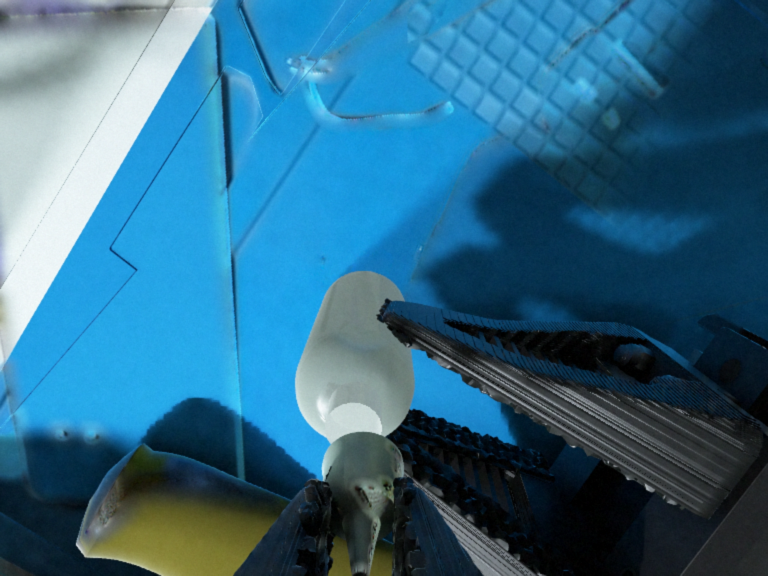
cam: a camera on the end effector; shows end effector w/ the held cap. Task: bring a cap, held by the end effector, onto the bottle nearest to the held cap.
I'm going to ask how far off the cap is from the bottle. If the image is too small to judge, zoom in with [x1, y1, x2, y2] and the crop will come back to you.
[260, 286, 550, 576]
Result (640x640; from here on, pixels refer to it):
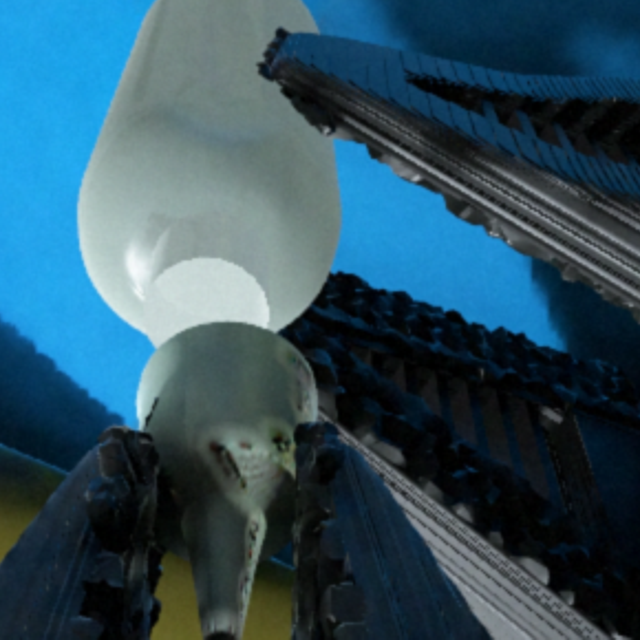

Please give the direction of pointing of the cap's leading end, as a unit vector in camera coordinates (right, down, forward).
[-0.01, -0.39, 0.92]

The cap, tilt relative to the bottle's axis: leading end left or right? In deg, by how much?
left, 1.3 degrees

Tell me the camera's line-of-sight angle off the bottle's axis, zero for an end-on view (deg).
29.5 degrees

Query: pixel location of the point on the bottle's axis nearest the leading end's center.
(202, 344)

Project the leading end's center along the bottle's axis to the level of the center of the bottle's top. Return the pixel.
(229, 362)

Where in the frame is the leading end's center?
(227, 394)

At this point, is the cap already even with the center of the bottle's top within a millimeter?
no

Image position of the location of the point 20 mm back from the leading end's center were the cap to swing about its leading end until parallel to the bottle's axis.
(217, 562)

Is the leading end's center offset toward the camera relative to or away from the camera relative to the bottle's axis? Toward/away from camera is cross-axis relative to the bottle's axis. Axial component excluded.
away

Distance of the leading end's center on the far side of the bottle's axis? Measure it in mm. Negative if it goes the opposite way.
4.4

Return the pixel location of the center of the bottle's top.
(205, 315)

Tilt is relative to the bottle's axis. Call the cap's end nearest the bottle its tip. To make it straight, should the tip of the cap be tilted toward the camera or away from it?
The tip should be tilted 7.7° away from the camera.

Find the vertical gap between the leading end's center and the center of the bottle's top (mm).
4.8 mm

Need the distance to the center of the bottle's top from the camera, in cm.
10.9 cm
